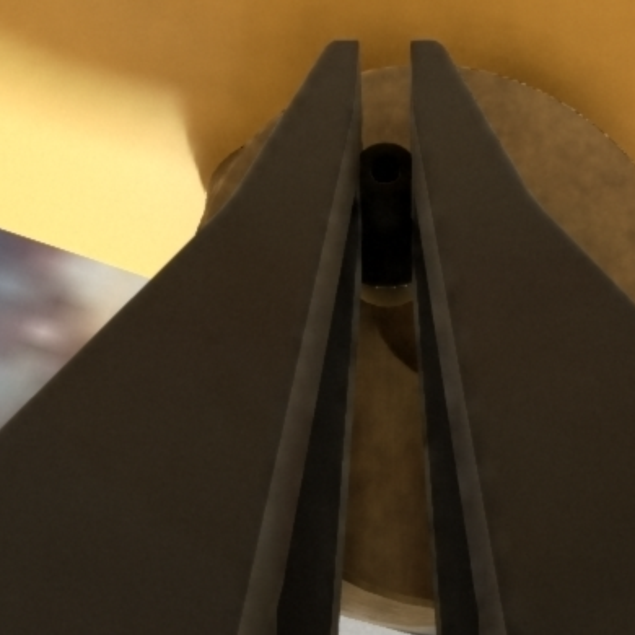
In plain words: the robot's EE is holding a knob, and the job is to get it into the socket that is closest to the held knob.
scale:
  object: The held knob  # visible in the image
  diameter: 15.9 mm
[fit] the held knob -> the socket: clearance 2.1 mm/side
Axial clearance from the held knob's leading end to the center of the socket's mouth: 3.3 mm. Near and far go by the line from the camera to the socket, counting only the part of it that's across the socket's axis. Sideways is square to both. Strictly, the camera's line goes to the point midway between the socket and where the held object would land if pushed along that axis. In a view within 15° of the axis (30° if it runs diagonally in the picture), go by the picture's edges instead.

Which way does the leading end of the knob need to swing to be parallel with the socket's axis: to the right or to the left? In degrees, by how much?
12° left

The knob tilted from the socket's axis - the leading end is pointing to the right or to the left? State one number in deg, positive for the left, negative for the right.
-12

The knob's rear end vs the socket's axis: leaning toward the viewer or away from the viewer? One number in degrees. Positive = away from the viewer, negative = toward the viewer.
2

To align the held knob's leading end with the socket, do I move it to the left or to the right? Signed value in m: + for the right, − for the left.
0.008

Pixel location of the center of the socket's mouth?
(453, 294)

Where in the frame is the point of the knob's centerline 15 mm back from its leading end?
(386, 198)

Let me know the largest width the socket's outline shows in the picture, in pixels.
178

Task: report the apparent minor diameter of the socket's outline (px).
162

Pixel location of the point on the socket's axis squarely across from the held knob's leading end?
(459, 285)

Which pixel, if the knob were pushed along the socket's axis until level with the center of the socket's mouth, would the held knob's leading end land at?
(384, 274)

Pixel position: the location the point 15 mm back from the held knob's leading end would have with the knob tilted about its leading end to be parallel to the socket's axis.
(409, 215)
